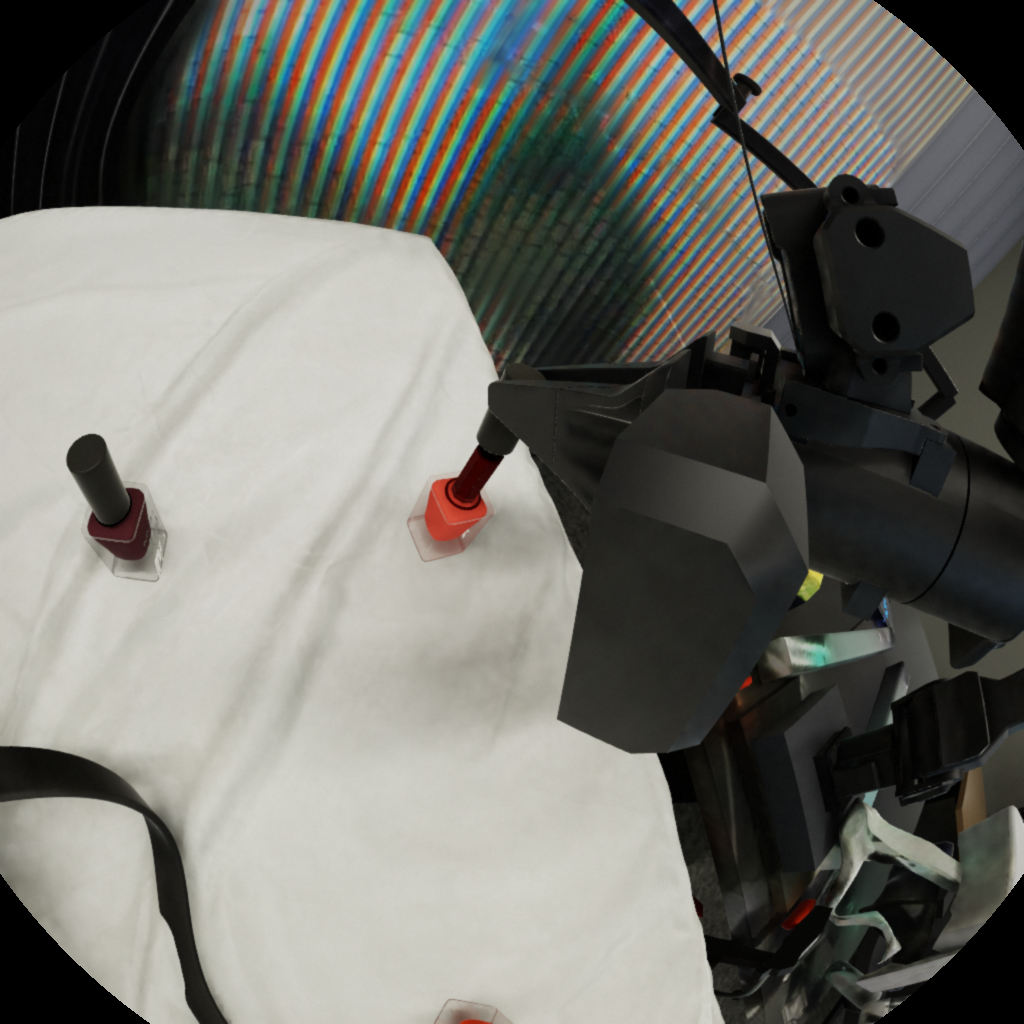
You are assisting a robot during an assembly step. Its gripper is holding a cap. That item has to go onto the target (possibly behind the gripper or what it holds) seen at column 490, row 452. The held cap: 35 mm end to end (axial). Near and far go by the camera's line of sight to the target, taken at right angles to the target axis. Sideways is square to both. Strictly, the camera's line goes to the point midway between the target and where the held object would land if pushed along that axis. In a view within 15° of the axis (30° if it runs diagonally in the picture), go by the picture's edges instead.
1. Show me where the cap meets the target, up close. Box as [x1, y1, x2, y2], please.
[450, 340, 590, 480]
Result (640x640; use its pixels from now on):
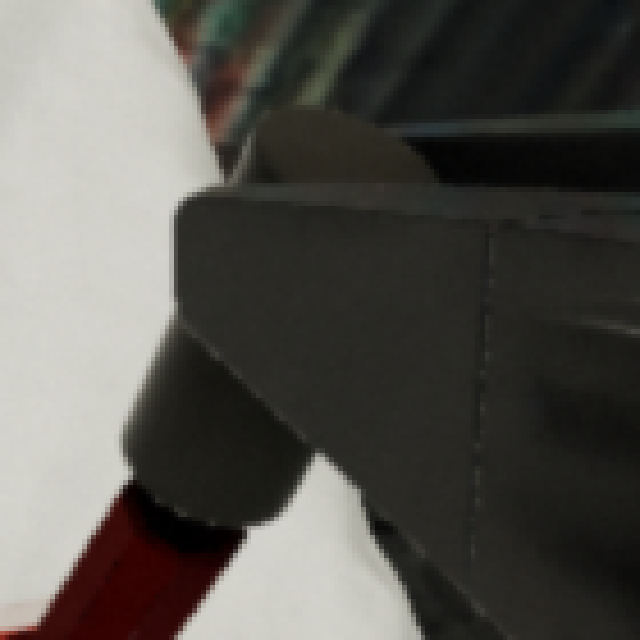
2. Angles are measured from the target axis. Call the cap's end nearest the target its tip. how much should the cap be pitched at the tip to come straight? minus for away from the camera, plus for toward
-3.3°
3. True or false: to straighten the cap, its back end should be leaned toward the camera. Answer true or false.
true
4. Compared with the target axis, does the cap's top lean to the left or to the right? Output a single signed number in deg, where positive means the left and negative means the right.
6.4
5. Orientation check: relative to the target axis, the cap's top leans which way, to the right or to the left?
left
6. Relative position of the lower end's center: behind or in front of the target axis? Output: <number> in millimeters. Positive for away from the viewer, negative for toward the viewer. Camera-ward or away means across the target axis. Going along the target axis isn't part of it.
3.4
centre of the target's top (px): (184, 514)
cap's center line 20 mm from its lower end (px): (286, 297)
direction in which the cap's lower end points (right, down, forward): [-0.36, 0.60, 0.71]
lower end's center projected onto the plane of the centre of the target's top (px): (191, 487)
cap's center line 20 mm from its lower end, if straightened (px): (305, 317)
